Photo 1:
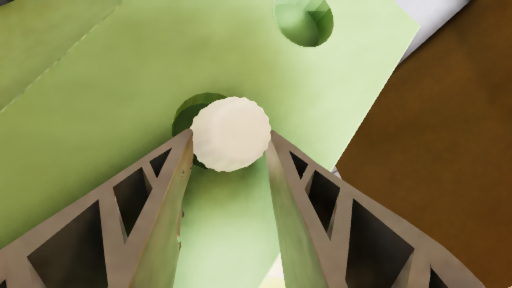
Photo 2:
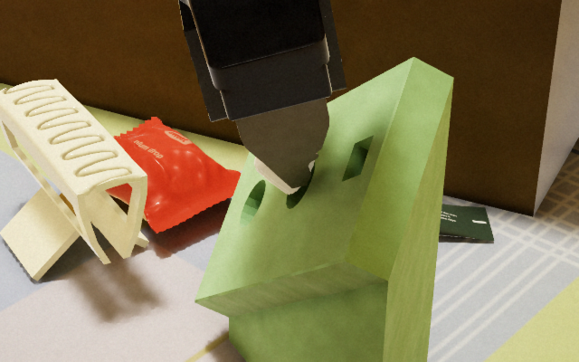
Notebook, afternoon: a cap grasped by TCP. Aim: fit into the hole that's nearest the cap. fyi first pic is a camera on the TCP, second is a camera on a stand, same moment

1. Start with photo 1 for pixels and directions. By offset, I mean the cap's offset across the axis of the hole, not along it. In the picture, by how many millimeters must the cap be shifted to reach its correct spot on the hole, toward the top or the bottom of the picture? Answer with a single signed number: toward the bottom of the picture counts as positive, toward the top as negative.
-1.6 mm
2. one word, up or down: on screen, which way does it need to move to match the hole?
up
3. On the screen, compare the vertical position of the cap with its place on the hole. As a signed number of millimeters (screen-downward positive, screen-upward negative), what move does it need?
-1.6 mm
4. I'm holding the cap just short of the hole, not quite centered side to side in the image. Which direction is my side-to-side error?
Rightward.
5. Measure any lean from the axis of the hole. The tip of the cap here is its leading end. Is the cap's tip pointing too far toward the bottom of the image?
No
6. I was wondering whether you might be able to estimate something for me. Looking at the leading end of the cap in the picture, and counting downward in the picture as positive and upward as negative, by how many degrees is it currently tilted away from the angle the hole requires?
-6°
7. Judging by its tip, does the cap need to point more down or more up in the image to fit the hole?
down
